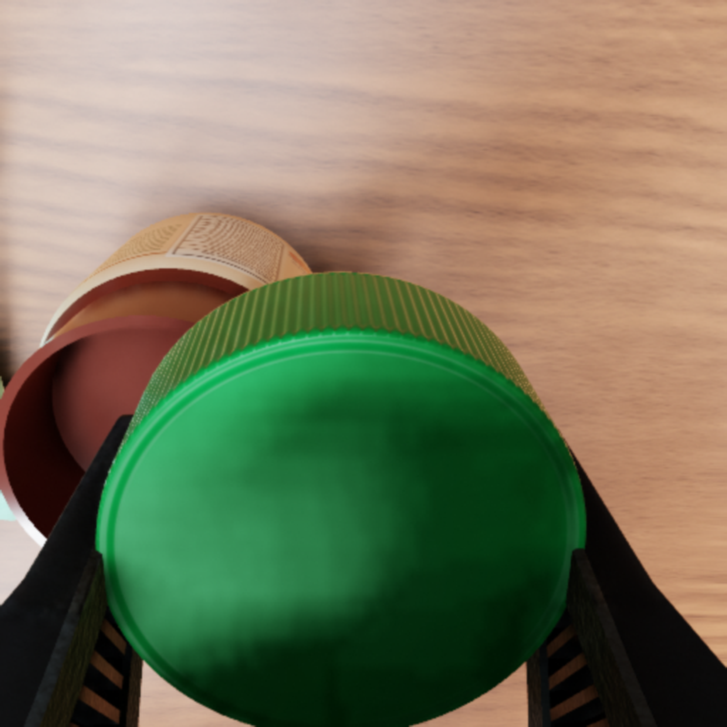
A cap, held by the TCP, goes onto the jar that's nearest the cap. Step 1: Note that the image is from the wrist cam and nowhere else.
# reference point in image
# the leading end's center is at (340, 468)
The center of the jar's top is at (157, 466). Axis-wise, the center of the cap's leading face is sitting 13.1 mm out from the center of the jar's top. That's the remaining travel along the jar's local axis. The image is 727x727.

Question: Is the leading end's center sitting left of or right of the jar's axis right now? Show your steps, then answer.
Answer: Leading end at (340, 468), jar at (157, 466)
Gap along the axis ≈ 13.1 mm
Pushed straight on, it lands at (338, 431)
Its miss has a component of 171.2 px right
Scale that way ≈ 5.49 px/mm
Offset = 171.2 / 5.49 = 31.2 mm
So: right

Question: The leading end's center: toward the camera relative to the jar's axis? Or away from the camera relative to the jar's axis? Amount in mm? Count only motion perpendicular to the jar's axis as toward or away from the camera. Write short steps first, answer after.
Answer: Leading end at (340, 468), jar at (157, 466)
Gap along the axis ≈ 13.1 mm
Pushed straight on, it lands at (338, 431)
Its miss has a component of 63.8 px toward the camera
Scale that way ≈ 4.77 px/mm
Offset = 63.8 / 4.77 = 13.4 mm
So: 13.4 mm toward
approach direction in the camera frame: [-0.06, -0.38, 0.92]
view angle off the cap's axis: 31°
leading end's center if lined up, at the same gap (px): (141, 506)
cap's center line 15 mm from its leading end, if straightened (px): (343, 521)
